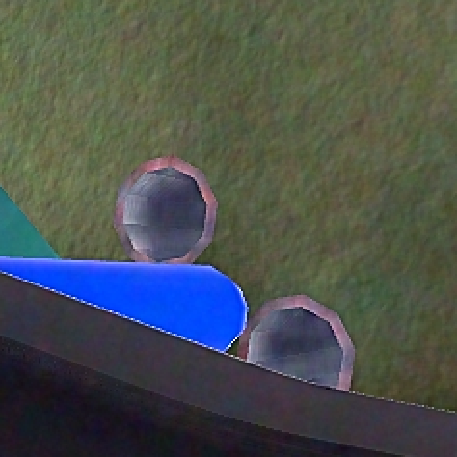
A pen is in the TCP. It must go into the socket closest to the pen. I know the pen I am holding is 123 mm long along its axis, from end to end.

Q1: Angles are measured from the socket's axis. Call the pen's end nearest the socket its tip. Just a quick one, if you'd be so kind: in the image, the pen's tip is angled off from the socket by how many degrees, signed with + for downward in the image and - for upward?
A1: +3°

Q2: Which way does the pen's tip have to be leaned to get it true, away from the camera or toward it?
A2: Away

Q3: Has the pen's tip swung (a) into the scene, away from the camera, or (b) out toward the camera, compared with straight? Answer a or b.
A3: b

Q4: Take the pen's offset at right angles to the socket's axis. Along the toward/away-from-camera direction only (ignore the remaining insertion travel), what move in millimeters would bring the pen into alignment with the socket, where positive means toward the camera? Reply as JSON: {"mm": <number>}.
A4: {"mm": 2.5}

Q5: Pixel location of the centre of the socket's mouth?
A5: x=293, y=357

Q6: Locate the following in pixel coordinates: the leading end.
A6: x=222, y=312

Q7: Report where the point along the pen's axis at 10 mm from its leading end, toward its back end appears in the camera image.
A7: x=140, y=313

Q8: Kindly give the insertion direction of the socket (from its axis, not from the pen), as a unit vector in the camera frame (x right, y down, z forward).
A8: [0.46, 0.04, 0.89]

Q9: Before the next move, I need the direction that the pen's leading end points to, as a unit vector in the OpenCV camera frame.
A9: [0.67, 0.04, 0.74]

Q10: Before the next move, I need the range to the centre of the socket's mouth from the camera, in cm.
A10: 9.2 cm

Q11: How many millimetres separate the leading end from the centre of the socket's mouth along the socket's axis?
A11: 9.0 mm

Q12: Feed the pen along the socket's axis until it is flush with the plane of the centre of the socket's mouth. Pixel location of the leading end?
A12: x=262, y=309

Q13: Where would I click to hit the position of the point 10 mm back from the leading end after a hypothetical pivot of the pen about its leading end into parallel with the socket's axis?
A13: x=168, y=315
